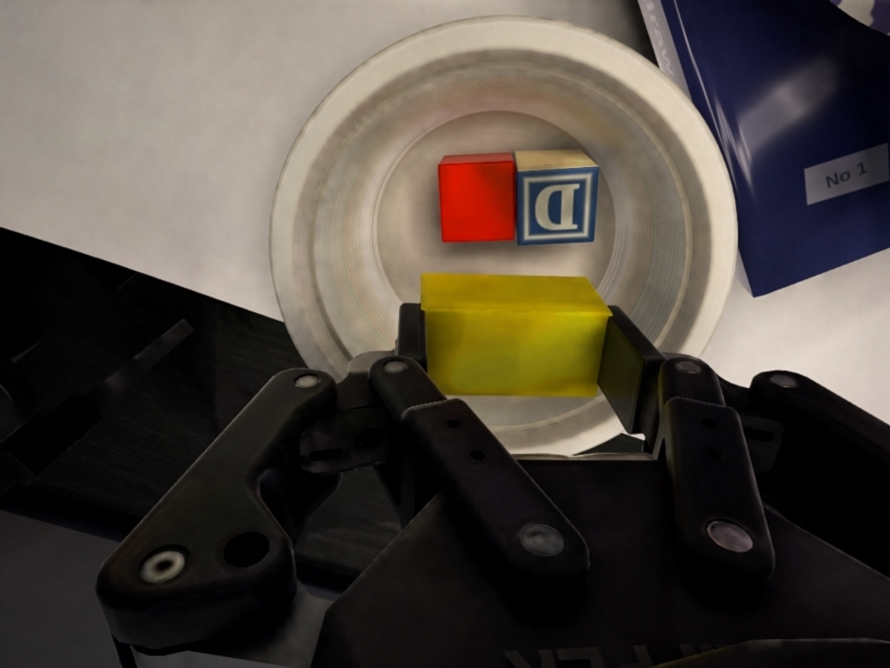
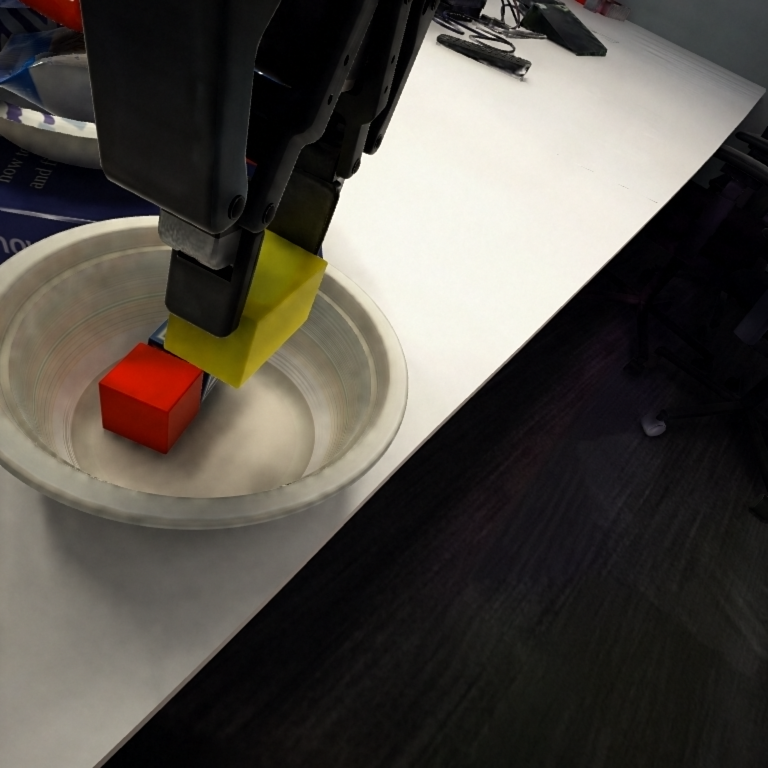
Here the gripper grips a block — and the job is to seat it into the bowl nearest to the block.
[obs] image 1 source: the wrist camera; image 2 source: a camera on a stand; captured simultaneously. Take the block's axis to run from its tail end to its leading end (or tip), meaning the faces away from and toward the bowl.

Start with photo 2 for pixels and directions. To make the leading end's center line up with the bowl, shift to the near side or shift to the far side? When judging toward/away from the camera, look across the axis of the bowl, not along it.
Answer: far side

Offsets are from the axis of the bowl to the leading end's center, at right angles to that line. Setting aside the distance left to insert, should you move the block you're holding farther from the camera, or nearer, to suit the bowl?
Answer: Farther

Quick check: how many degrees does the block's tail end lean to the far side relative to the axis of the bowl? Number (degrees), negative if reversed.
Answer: +4

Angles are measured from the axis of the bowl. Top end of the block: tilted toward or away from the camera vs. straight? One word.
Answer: away

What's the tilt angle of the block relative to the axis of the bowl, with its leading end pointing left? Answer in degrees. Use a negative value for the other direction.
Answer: +5
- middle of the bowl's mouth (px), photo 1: [494, 278]
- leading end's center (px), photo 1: [500, 313]
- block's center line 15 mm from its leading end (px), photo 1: [506, 334]
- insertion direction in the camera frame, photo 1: [0.07, -0.41, 0.91]
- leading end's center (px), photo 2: [242, 332]
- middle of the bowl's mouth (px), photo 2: [212, 334]
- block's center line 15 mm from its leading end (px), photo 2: [251, 300]
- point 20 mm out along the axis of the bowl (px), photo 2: [217, 293]
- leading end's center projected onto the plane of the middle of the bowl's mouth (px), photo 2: [240, 343]
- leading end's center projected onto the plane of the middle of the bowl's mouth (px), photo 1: [500, 308]

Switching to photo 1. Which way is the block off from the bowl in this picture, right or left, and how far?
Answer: Right, 1.5 mm

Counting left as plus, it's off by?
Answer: -1.5 mm
